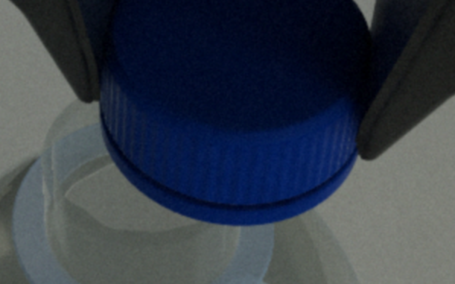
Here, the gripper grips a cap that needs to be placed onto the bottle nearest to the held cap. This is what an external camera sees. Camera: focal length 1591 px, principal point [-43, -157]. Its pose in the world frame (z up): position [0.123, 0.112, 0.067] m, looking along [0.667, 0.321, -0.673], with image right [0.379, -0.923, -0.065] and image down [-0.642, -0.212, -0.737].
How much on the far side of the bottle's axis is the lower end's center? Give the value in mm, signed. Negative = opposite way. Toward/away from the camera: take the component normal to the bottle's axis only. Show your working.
Lower end at [228, 118], bottle at [143, 159]
Gap along the axis ≈ 3.9 mm
Pushed straight on, it lands at [227, 139]
Its miss has a component of 26.7 px further from the camera
Scale that way ≈ 6.88 px/mm
Offset = 26.7 / 6.88 = 3.9 mm
Final answer: 3.9

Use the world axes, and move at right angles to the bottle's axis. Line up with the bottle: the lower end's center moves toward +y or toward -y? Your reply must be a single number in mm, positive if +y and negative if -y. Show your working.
Move to the right ≈ -9.7 mm, along [0.24, -0.97, 0.00]
Move further from the camera ≈ -3.9 mm, along [0.97, 0.24, 0.00]
y: -9.7 × -0.97 + -3.9 × 0.24 = 8.5 mm
Final answer: 8.5

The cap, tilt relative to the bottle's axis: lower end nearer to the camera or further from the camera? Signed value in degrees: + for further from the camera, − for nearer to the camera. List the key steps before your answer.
If it were straight, the cap would be seen about 38° from end-on
It's seen about 39° from end-on
Its top leans 39 - 38 = 1° further from the camera, so its lower end points nearer to the camera
Final answer: -1

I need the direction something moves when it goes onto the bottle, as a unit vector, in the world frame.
[0.00, 0.00, -1.00]

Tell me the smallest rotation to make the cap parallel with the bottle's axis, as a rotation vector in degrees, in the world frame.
[0, -1, 0]

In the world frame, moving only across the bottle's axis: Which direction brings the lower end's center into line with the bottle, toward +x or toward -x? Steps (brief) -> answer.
Move to the right ≈ -9.7 mm, along [0.24, -0.97, 0.00]
Move further from the camera ≈ -3.9 mm, along [0.97, 0.24, 0.00]
x: -9.7 × 0.24 + -3.9 × 0.97 = -6.1 mm
Final answer: -x

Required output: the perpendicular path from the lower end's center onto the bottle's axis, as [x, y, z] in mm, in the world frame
[-6.1, 8.5, 0.0]

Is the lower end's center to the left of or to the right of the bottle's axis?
Right
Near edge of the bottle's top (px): [136, 246]
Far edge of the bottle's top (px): [149, 79]
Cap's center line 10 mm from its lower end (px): [234, 62]
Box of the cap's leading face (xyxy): [99, 22, 360, 227]
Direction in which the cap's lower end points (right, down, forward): [0.05, 0.75, 0.66]
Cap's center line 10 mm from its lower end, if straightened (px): [233, 63]
